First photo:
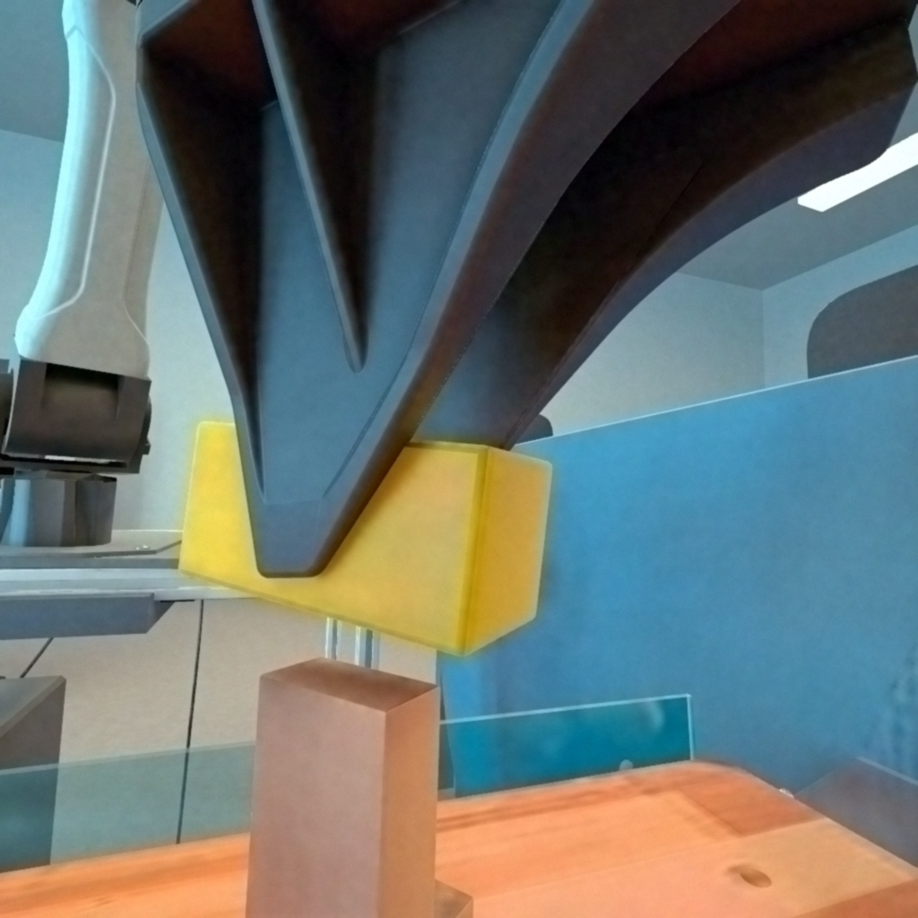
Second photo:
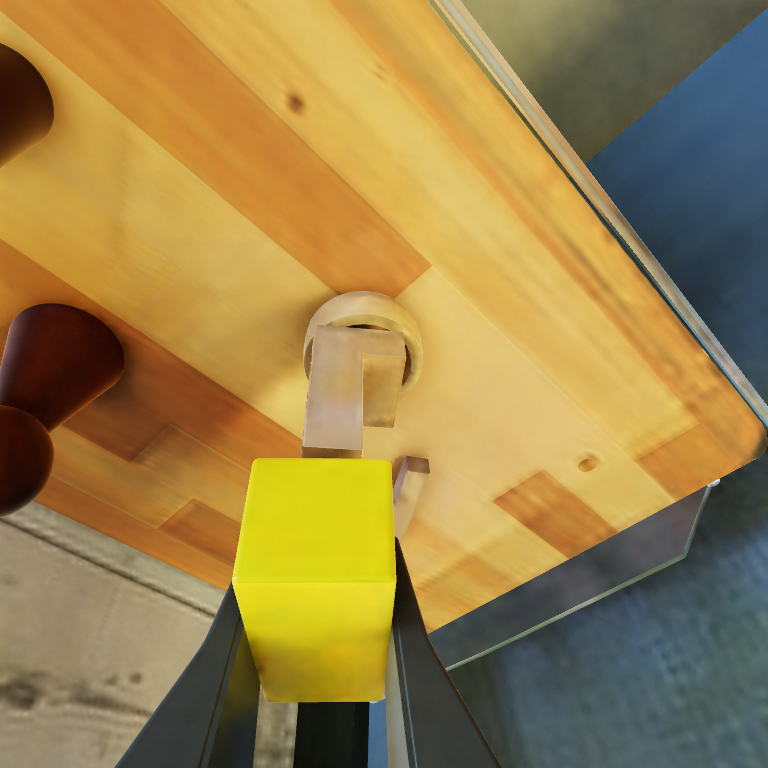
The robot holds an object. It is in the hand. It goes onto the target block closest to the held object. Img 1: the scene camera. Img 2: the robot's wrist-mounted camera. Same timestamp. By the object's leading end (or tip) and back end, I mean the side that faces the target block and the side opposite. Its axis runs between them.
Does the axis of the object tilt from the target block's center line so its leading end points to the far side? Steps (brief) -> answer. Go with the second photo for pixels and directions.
If it were straight, the object would be seen about 52° from end-on
It's seen about 58° from end-on
Its back end leans 58 - 52 = 6° to the far side, so its leading end points to the near side
Final answer: no
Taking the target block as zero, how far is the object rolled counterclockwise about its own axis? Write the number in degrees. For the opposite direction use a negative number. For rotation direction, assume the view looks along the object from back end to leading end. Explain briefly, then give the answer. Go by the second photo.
Across its leading end, its midline runs from x=266, y=534 to x=385, y=534
Matched to the target block, that would run from x=266, y=532 to x=385, y=536
So it's rolled about 4° counterclockwise
Final answer: 4
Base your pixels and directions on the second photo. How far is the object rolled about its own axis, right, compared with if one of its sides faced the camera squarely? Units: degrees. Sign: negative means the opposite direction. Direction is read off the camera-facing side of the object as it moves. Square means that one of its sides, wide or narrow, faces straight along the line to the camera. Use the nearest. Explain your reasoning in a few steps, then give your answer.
Across its leading end, its midline runs from x=266, y=534 to x=385, y=534
Square to the camera, that would run from x=266, y=532 to x=385, y=536
So it's rolled about 3° left
Final answer: -3
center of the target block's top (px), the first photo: x=350, y=678
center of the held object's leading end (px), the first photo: x=353, y=597
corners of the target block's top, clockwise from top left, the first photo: x=259, y=674, x=322, y=655, x=444, y=683, x=389, y=711
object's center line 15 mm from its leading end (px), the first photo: x=364, y=513
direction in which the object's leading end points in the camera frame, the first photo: [-0.12, 0.99, -0.03]
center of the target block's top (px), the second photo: x=329, y=489
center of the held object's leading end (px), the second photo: x=326, y=534
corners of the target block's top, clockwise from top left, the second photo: x=301, y=447, x=364, y=450, x=354, y=527, x=298, y=525
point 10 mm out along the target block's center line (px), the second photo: x=328, y=520
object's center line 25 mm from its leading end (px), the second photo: x=320, y=637
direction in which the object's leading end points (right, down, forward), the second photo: [-0.02, -0.69, 0.72]
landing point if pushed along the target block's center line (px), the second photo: x=328, y=490
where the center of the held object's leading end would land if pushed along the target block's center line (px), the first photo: x=350, y=679
